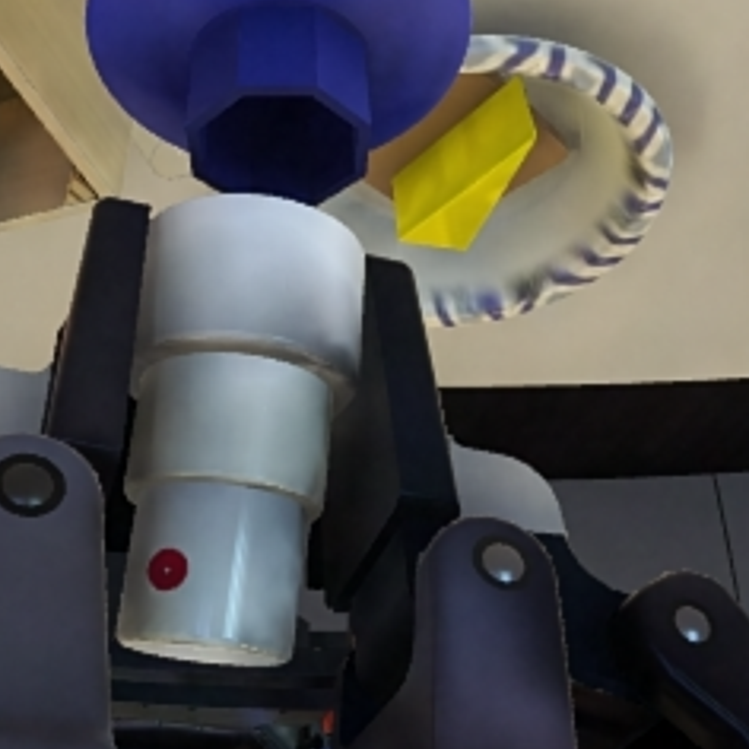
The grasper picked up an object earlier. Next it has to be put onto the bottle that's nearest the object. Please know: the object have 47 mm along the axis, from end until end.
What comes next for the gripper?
Tilt the object's back end 3.7 degrees right and 4.8 degrees closer to the camera, pivoting on its leading end. Move the object 3 mm right and 11 mm closer to the camera. Then push it straight on.
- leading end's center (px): (251, 257)
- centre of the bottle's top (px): (279, 152)
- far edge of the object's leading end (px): (252, 310)
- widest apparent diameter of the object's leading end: 228 px
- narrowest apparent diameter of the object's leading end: 119 px
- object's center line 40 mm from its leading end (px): (215, 590)
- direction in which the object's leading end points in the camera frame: [0.10, -0.81, 0.58]
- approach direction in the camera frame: [0.03, -0.76, 0.65]
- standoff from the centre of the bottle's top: 7 mm
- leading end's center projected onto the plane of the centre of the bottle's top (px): (253, 214)
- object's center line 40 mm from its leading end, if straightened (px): (240, 585)
